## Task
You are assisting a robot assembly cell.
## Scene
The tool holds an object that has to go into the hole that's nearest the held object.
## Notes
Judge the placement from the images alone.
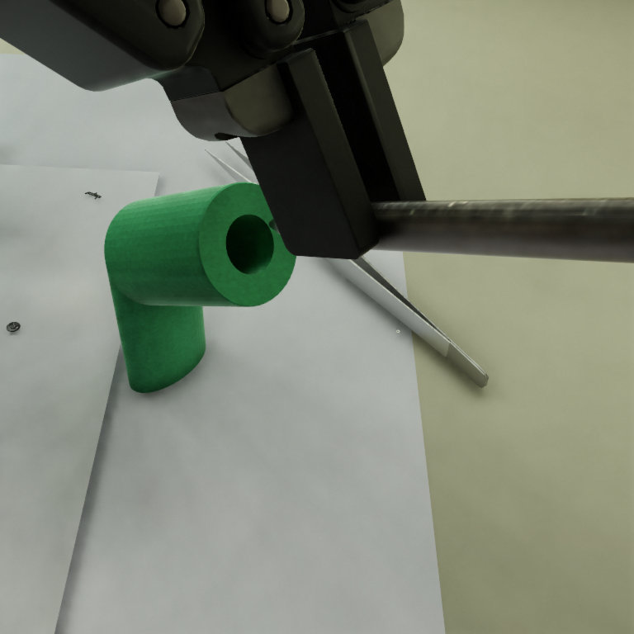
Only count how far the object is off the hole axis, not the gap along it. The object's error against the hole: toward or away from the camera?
Toward
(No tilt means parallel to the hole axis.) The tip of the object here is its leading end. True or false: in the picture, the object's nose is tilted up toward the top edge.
True
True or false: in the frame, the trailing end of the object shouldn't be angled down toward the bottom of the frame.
True
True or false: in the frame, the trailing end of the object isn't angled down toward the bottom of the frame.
False
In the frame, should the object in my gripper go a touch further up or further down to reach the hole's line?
down
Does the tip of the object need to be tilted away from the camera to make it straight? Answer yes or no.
no
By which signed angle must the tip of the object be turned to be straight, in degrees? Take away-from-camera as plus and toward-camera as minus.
-4°
